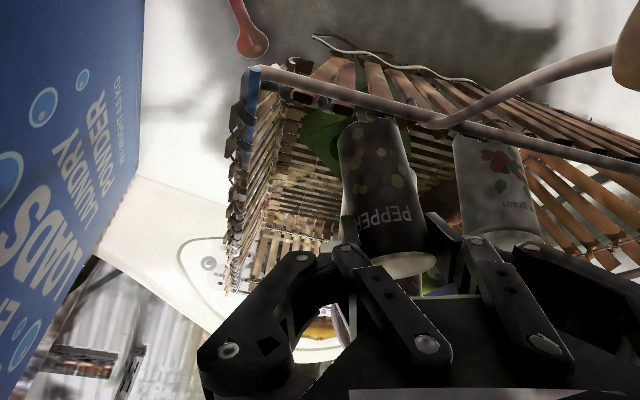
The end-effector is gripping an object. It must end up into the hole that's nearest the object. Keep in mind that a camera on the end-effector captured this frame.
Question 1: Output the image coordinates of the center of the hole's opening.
(357, 149)
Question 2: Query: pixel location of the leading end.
(367, 138)
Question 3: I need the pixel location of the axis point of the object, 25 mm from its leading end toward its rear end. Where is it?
(374, 168)
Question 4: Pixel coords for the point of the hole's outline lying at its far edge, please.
(356, 167)
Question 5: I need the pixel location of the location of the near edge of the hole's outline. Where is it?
(358, 128)
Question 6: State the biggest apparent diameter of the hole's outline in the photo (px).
57 px
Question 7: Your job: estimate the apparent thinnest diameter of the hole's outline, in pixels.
38 px
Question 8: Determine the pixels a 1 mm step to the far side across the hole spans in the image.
0.9
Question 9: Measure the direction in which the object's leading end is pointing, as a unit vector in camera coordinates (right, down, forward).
[-0.09, -0.86, 0.50]
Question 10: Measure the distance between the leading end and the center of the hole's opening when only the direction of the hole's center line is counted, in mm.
9.1 mm
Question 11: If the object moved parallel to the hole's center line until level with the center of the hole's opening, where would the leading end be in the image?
(367, 128)
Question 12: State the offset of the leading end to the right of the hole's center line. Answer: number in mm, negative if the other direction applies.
6.7
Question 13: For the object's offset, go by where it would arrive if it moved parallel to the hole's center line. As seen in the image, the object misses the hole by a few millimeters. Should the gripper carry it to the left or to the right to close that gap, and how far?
To the left, 6.7 mm
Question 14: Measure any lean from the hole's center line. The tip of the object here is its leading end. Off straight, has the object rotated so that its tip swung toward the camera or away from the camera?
Toward the camera
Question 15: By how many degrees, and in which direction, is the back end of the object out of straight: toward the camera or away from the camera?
3°, away from the camera
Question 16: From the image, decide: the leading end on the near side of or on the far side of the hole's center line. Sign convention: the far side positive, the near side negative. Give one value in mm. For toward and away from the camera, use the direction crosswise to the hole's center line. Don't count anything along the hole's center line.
-21.7
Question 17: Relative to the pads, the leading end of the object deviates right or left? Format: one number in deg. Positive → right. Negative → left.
-3
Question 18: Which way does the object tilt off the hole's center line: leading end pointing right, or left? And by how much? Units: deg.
left, 12°
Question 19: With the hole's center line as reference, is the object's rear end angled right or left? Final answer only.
right
